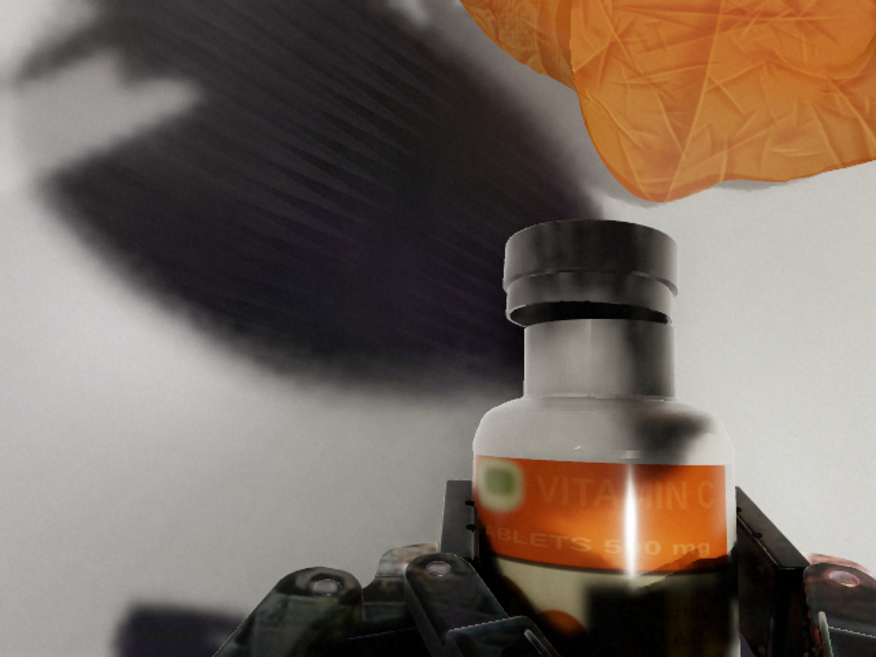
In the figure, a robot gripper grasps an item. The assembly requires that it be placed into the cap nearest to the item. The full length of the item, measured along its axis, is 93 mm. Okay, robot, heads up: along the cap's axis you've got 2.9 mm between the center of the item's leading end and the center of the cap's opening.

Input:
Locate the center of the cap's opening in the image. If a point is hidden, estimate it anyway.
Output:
[586, 320]
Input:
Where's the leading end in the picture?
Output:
[598, 330]
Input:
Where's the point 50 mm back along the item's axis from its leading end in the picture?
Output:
[598, 561]
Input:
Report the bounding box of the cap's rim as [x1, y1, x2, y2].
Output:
[509, 301, 667, 335]
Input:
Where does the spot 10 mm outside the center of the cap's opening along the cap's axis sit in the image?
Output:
[584, 363]
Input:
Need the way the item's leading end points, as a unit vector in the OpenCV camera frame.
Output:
[0.03, -0.99, 0.14]
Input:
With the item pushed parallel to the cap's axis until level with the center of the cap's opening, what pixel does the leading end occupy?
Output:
[598, 318]
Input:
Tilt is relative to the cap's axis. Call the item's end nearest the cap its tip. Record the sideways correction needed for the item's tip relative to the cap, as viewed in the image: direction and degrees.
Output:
Right, 3°
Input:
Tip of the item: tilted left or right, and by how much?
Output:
Left by 3°
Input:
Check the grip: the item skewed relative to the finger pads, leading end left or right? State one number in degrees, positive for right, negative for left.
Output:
+1
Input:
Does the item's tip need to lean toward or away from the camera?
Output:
It needs to lean away from the camera.
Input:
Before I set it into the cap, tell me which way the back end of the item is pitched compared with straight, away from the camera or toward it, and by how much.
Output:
Away from the camera by 4°
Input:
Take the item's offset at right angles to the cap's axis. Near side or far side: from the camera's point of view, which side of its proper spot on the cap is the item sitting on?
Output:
Near side
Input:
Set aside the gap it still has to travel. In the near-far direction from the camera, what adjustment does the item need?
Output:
Move it farther from the camera.
